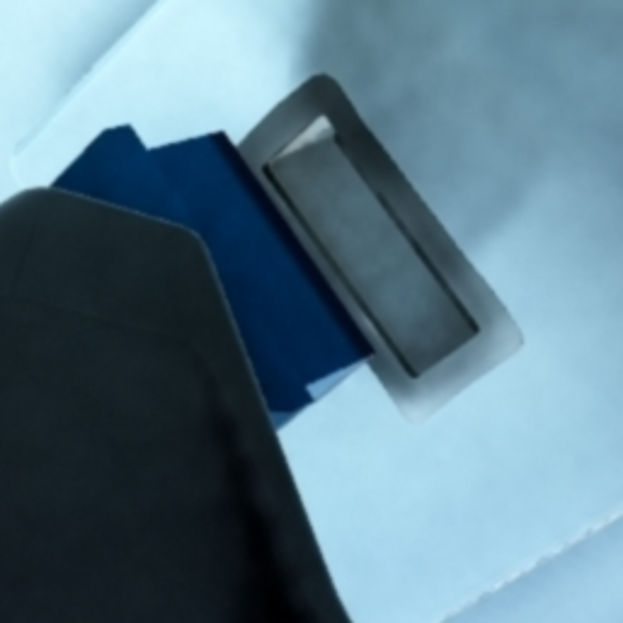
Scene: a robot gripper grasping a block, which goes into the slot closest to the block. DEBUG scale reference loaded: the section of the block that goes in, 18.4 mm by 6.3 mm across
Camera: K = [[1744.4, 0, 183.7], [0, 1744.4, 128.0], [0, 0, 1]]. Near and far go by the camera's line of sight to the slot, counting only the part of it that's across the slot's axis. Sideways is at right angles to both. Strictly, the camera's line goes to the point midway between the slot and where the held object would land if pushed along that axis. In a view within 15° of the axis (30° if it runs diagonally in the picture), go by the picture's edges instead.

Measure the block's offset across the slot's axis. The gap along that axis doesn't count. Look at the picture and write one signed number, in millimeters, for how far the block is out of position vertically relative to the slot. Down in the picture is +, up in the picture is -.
-2.1 mm
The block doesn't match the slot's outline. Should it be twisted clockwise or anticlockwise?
clockwise
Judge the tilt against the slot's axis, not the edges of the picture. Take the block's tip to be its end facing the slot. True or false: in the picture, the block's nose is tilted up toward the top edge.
False
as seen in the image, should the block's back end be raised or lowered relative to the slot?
it should be lowered.
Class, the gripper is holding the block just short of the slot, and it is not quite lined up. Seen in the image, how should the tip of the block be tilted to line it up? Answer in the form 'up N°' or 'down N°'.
up 5°
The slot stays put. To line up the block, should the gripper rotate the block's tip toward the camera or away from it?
Rotate the tip 2° away from the camera.
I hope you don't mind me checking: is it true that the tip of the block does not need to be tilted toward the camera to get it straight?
Yes
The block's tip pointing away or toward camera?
toward
